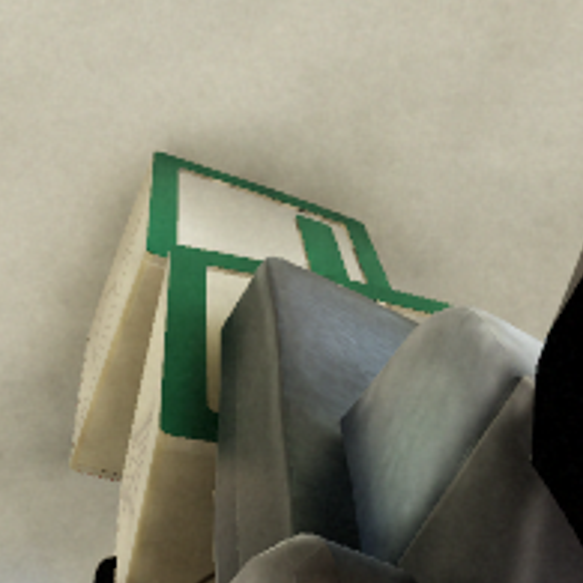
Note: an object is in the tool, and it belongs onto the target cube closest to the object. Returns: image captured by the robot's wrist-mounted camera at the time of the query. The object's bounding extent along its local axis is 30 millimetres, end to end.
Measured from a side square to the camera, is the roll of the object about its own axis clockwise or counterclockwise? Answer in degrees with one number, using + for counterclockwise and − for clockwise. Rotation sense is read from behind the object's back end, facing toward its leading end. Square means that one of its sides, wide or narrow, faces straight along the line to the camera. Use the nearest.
-21.9
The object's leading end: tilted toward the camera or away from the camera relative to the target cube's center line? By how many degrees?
1.9 degrees away
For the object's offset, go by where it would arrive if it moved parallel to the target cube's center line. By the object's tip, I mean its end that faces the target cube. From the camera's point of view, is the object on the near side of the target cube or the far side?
The near side.
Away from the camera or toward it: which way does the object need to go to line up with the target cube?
away
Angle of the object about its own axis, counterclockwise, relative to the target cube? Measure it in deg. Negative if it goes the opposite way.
+8.1
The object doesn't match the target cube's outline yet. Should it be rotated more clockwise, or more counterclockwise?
It should be rotated more clockwise.
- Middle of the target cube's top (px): [232, 405]
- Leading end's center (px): [282, 395]
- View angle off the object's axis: 35.0 degrees
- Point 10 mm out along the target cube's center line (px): [237, 464]
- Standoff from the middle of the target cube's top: 2.8 mm
